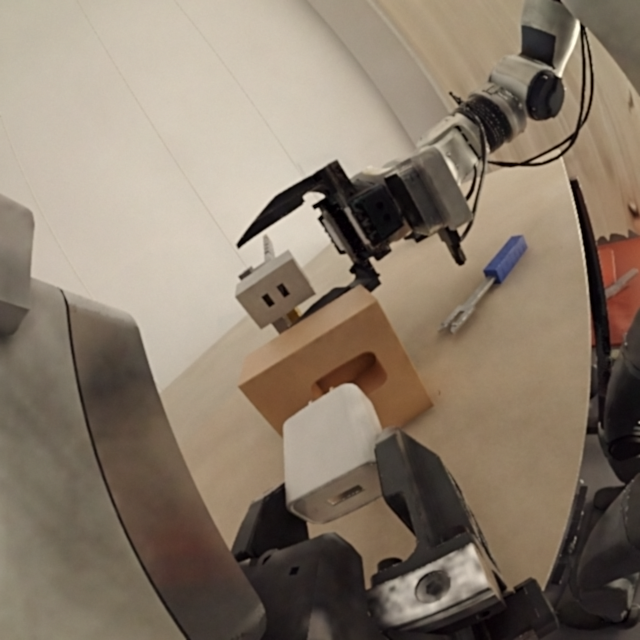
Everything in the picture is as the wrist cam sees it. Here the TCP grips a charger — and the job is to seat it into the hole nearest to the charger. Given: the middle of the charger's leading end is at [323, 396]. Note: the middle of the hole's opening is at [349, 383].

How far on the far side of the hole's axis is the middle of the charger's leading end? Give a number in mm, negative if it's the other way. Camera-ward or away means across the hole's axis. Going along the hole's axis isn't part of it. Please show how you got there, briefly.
Leading end at [323, 396], hole at [349, 383]
Gap along the axis ≈ 23.0 mm
Pushed straight in, it lands at [319, 375]
Its miss has a component of 16.5 px nearer to the camera
Scale that way ≈ 1.53 px/mm
Offset = 16.5 / 1.53 = 10.8 mm
Answer: -10.8
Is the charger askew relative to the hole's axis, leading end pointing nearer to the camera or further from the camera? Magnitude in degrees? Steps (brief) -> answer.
Leading end at [323, 396]
50 mm back along its center line: [339, 474]
If it were straight, that would be at [339, 465]
The difference has a component of 9.1 px further from the camera
At about 1.86 px/mm, that's 9.1 / 1.86 = 4.9 mm
Its rear end leans asin(4.9 / 50) = 6° that way, so its leading end points nearer to the camera
Answer: Nearer, 6°
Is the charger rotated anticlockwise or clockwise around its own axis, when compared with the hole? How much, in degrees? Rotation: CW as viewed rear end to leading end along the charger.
Anticlockwise, 5°
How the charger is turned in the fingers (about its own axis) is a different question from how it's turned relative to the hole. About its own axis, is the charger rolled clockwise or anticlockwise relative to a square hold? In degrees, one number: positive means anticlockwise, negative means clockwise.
4
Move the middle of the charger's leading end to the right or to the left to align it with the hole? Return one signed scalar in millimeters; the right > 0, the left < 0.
15.4
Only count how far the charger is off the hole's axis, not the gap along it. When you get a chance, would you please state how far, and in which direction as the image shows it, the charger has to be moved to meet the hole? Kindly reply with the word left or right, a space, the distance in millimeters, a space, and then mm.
right 15.4 mm
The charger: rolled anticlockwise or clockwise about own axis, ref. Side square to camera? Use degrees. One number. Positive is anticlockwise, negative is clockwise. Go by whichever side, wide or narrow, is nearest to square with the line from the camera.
27
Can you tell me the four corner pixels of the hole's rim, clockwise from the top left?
[306, 385], [371, 346], [391, 380], [329, 416]
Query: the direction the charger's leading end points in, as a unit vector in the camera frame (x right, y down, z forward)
[-0.11, -0.39, 0.91]
